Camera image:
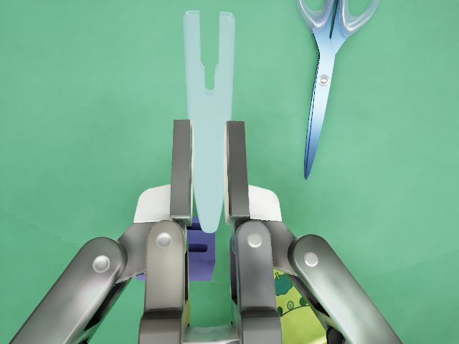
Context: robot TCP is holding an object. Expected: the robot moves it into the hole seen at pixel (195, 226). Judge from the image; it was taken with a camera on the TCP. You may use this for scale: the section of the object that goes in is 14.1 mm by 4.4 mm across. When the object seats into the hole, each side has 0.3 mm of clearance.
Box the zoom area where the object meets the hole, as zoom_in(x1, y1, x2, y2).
zoom_in(160, 180, 270, 290)
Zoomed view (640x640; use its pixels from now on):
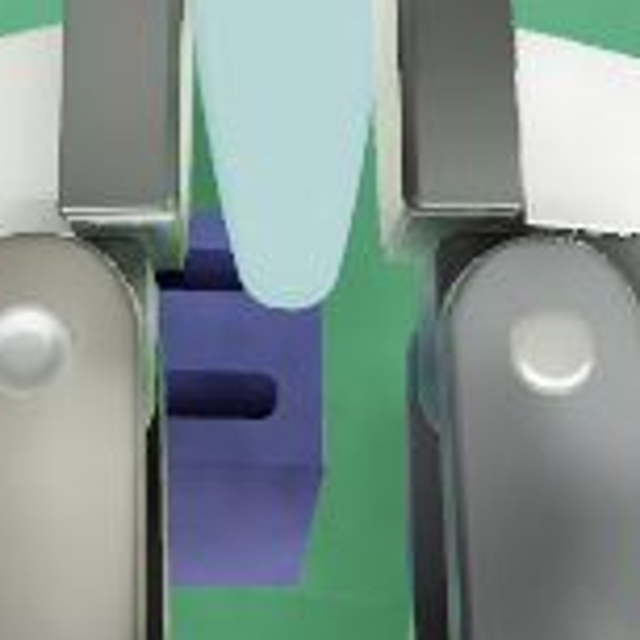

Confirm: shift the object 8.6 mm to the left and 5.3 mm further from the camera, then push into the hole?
No. Swing the object's tail end 6 degrees to the right and 4 degrees nearer to the camera, pivoting on its leading end. Twist it 3 degrees anticlockwise, as seen from its tail end. Then make that move, and guide it straight in.

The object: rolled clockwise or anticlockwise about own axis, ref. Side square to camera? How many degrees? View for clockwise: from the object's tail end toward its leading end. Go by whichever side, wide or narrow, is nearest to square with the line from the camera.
Clockwise, 2 degrees

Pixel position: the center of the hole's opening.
[207, 270]

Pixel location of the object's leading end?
[288, 301]

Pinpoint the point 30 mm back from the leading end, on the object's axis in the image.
[288, 99]

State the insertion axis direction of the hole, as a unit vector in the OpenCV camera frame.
[-0.15, 0.68, 0.72]

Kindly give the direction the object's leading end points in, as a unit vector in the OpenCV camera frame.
[-0.05, 0.74, 0.67]

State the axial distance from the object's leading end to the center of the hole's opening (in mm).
4.7 mm

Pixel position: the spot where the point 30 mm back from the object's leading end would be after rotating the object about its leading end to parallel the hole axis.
[321, 122]

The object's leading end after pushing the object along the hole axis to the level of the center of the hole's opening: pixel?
[284, 325]
